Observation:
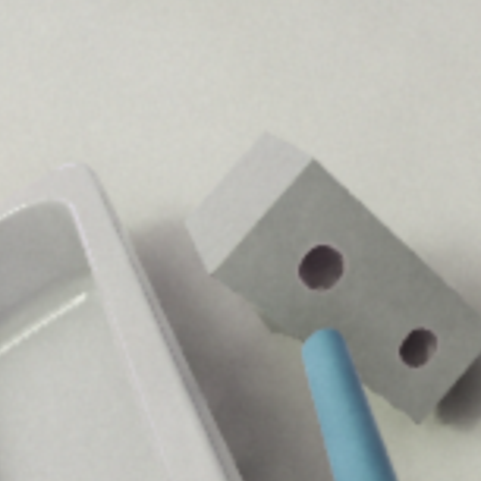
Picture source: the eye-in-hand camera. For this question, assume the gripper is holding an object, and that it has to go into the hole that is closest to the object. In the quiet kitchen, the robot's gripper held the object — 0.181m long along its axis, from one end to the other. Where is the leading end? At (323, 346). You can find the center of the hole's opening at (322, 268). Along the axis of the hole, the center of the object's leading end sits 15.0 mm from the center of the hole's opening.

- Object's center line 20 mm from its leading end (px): (347, 422)
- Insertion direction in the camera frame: [-0.40, -0.29, 0.87]
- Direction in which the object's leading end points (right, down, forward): [-0.25, -0.39, 0.89]
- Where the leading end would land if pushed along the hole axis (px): (297, 311)
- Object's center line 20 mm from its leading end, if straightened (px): (369, 407)

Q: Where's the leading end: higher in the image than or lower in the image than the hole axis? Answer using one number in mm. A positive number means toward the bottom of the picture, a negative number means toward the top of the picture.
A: +8

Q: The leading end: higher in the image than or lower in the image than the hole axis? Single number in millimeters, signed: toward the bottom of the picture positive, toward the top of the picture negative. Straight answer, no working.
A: +8

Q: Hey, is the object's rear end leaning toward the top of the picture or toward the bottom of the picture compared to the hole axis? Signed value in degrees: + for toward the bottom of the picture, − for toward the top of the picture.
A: +5

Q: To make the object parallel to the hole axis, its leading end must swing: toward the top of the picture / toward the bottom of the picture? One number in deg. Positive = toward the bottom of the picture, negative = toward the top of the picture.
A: +5

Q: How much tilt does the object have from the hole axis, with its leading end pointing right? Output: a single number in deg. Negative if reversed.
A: +9

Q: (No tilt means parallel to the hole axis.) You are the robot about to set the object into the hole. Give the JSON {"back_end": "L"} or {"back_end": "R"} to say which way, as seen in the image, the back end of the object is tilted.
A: {"back_end": "L"}

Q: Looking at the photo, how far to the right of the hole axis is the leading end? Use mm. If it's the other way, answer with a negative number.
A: -5

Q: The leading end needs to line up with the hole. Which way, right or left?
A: Right
